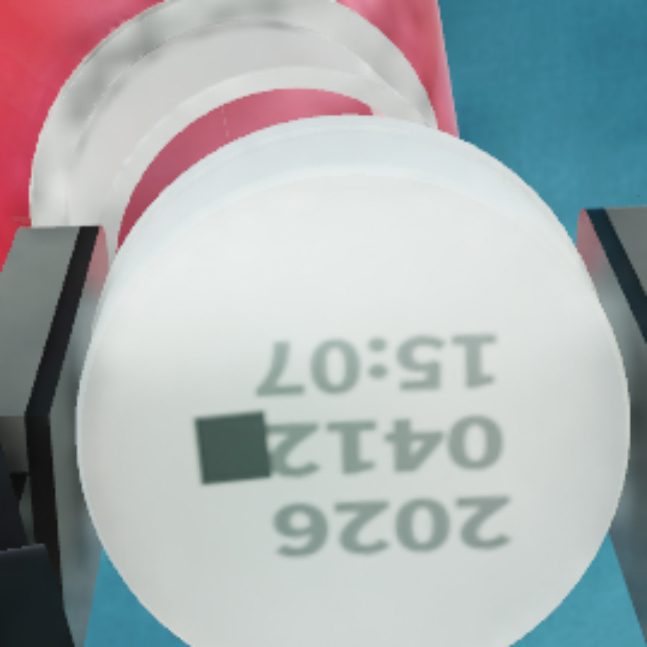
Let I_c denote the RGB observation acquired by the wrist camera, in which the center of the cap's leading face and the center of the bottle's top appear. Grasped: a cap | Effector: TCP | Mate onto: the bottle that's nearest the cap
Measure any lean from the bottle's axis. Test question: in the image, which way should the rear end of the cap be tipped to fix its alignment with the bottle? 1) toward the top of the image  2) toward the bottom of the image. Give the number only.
2
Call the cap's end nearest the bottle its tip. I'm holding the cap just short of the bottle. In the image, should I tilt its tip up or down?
Up
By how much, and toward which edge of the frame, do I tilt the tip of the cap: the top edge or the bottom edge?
6.0° toward the top edge
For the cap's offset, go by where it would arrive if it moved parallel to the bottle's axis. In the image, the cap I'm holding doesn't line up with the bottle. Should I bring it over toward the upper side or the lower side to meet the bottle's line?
upper
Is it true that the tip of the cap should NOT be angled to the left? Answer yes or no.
no
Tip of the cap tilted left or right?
Right
